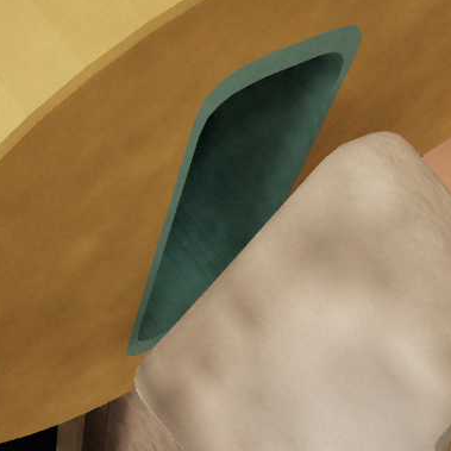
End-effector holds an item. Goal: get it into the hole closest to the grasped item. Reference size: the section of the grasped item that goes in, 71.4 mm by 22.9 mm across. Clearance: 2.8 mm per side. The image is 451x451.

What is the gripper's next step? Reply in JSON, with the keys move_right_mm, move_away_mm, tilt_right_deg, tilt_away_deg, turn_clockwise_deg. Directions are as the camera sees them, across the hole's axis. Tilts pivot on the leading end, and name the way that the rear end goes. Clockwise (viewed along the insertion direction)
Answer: {"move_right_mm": 1.8, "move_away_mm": -2.1, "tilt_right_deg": 0, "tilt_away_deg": -7, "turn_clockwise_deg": -19}
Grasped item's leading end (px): (246, 254)
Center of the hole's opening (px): (228, 215)
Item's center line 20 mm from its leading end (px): (317, 342)
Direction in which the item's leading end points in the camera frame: [-0.64, -0.75, 0.20]
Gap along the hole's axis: 7 mm
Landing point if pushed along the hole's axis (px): (223, 225)
